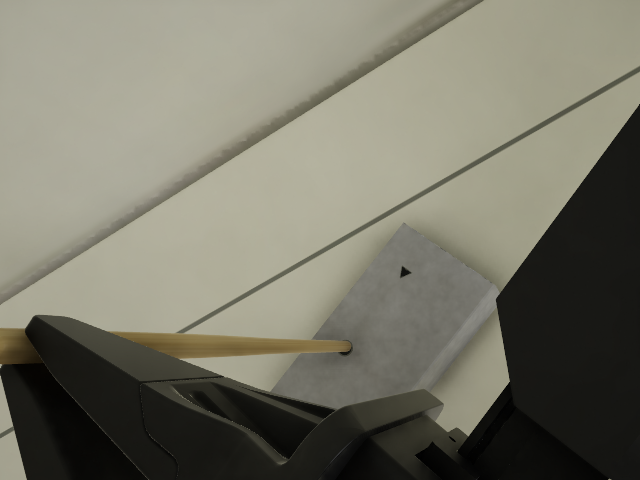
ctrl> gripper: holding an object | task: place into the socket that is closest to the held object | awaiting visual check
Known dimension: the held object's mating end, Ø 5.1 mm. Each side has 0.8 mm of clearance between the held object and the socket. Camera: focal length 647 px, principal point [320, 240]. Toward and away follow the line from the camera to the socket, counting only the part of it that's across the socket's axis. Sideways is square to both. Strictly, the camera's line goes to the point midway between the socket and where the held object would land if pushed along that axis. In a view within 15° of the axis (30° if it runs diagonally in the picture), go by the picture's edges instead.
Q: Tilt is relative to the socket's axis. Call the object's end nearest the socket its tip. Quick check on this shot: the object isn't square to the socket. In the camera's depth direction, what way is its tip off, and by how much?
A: Away from the camera, 5°
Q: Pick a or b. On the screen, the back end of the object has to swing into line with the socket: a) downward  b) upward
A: b
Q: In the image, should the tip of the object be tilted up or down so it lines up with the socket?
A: down
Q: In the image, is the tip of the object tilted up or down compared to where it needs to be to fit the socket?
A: up
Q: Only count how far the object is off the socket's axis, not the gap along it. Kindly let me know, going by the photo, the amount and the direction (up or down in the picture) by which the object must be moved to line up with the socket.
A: Down, 1.1 mm
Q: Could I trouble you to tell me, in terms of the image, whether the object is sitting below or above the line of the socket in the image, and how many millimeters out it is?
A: Above, 1.1 mm
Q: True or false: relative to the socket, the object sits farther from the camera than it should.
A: False
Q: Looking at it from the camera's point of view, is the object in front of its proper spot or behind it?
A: front
